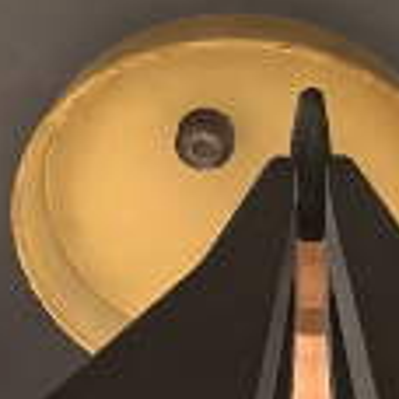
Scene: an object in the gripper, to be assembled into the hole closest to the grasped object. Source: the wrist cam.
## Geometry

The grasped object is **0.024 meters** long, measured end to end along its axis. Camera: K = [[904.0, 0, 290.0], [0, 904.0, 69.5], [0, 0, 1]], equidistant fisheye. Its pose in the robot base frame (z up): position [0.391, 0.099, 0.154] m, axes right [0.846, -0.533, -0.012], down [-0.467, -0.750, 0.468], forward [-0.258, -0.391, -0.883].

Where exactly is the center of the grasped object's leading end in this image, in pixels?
(310, 231)

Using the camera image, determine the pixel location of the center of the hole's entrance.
(313, 285)

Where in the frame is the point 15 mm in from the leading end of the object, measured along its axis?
(310, 149)

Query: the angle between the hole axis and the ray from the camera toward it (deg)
34.4

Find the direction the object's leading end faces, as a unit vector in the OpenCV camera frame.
[0.02, 0.80, 0.60]

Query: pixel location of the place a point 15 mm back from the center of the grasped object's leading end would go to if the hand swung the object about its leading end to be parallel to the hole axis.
(309, 156)

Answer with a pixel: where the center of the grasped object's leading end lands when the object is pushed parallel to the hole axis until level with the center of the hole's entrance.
(311, 307)

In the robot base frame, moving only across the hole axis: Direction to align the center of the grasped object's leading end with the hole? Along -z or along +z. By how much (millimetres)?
3.8 mm -z

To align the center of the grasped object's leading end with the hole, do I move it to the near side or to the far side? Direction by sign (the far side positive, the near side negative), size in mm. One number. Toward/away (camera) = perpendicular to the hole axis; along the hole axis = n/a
+3.9

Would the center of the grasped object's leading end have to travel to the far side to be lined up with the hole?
yes

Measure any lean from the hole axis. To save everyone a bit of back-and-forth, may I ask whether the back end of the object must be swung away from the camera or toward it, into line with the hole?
Toward

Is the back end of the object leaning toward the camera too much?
No

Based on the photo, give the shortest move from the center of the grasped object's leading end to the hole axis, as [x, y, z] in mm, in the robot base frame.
[0.7, 0.7, -3.8]

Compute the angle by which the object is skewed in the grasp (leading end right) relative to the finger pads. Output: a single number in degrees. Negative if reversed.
+0.2

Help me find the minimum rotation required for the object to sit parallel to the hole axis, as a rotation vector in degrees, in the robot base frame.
[4, -3, 0]

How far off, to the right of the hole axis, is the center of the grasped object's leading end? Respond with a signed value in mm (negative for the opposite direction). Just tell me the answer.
-0.3
